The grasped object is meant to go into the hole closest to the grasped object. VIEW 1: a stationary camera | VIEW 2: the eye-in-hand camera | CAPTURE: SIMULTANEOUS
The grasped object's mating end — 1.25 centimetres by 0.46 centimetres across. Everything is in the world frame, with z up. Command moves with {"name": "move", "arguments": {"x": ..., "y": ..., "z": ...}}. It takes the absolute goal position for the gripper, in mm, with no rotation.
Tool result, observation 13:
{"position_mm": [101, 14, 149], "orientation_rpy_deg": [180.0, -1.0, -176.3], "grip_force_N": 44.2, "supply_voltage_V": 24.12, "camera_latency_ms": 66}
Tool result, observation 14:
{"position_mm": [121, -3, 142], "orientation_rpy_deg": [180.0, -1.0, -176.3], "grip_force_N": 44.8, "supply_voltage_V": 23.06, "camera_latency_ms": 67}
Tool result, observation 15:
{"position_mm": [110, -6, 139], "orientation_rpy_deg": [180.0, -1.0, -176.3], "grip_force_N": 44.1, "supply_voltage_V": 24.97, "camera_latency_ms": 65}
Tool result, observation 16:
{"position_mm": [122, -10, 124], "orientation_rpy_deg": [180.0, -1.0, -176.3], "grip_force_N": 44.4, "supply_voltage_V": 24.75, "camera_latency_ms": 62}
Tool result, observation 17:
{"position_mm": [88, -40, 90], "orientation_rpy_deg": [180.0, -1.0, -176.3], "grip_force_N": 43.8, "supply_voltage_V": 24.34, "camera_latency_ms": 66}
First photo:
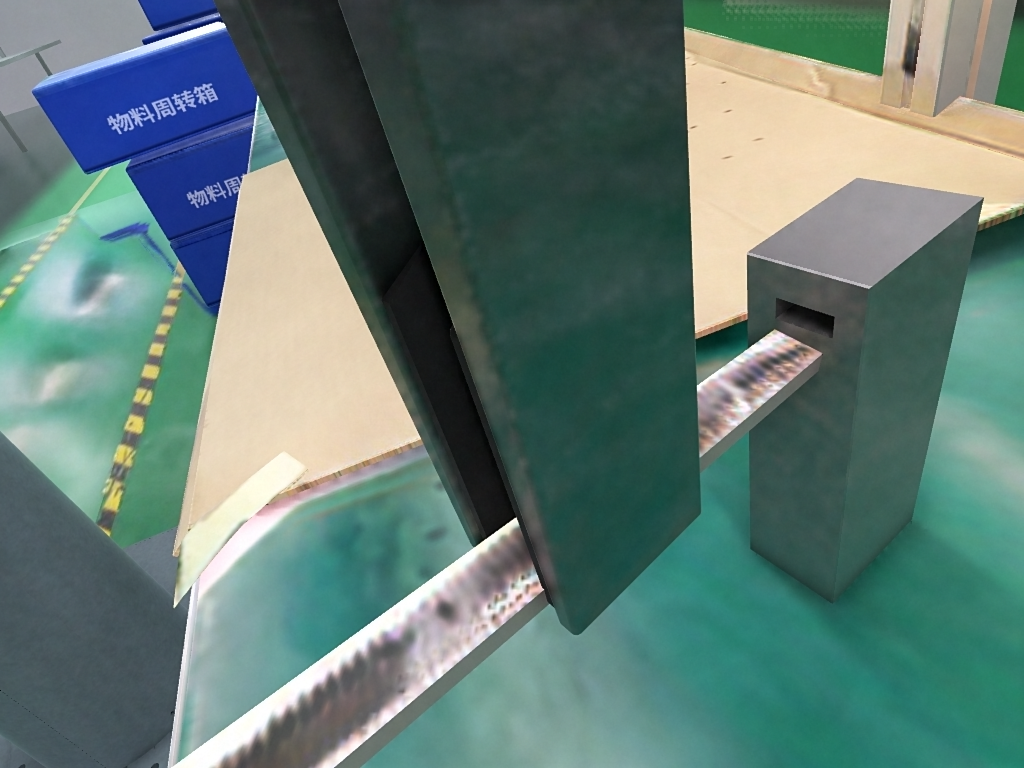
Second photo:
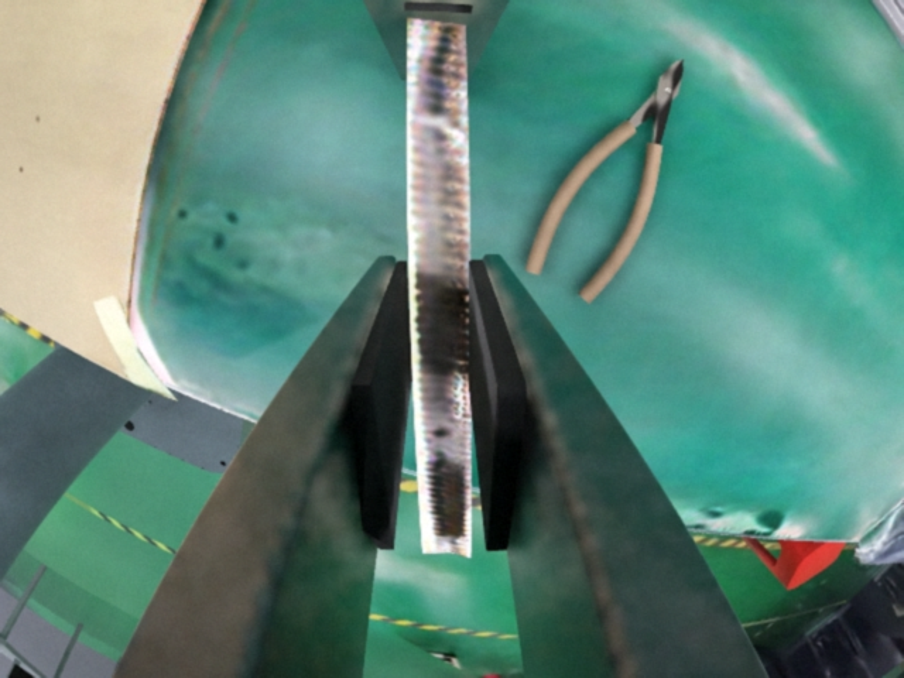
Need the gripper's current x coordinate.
88

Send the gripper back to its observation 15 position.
{"name": "move", "arguments": {"x": 110, "y": -6, "z": 139}}
